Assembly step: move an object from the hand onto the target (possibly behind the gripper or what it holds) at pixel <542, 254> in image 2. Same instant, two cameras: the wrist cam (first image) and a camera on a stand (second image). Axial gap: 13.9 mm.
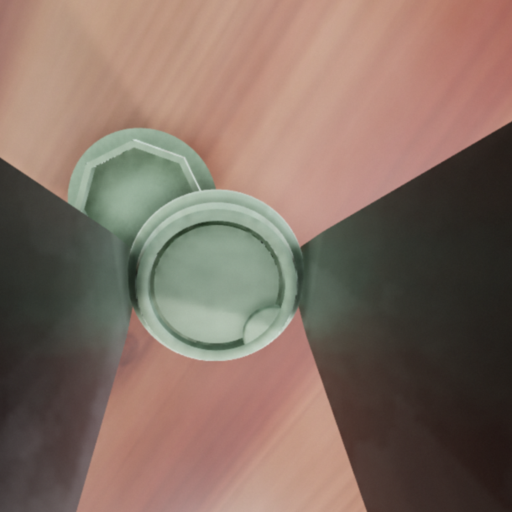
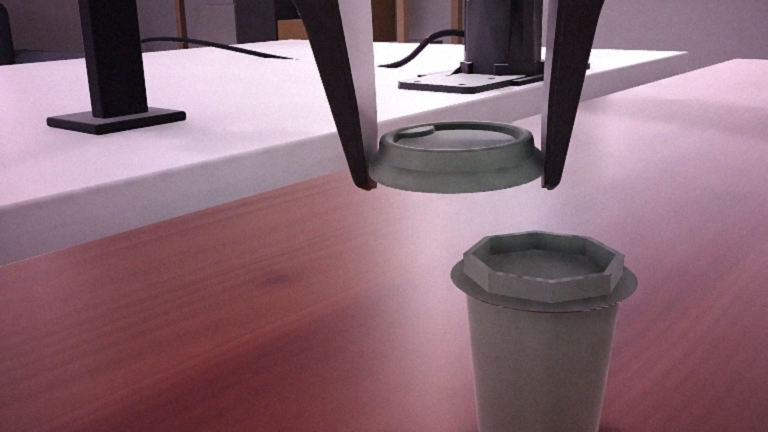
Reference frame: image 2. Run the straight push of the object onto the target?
No. Move the object 17.3 mm right and 11.4 mm to the near side. Then push it straight on.
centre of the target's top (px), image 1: [140, 209]
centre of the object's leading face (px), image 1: [216, 276]
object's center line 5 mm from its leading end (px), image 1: [216, 284]
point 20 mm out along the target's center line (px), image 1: [122, 229]
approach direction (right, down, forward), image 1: [-0.01, -0.28, 0.96]
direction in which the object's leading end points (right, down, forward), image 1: [-0.03, -0.26, 0.97]
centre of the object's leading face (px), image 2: [456, 169]
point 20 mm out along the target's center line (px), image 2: [546, 152]
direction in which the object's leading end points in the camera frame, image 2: [0.05, 0.95, 0.30]
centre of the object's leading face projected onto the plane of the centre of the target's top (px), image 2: [456, 234]
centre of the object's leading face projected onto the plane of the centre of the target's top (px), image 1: [215, 257]
